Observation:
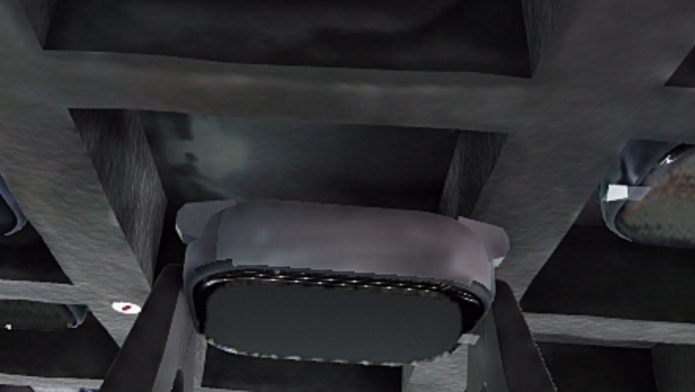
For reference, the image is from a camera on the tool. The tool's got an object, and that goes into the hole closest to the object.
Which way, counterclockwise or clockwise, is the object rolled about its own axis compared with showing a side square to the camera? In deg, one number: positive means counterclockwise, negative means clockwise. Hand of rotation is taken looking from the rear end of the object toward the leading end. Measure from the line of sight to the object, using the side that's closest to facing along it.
-5
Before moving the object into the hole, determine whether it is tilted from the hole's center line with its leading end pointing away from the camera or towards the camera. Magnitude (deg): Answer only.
0°
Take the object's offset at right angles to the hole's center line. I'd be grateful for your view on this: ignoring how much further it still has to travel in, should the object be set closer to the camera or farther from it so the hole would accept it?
farther
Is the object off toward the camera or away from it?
toward
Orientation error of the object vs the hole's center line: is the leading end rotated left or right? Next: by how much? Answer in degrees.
1° left
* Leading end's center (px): (335, 246)
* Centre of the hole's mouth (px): (289, 227)
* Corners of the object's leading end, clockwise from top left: (211, 185), (481, 206), (432, 293), (220, 278)
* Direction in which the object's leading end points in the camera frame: [0.05, -0.90, 0.44]
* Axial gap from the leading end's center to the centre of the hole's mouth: 4 mm
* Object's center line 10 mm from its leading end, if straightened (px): (332, 303)
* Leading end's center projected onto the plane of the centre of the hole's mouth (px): (337, 227)
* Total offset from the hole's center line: 8 mm
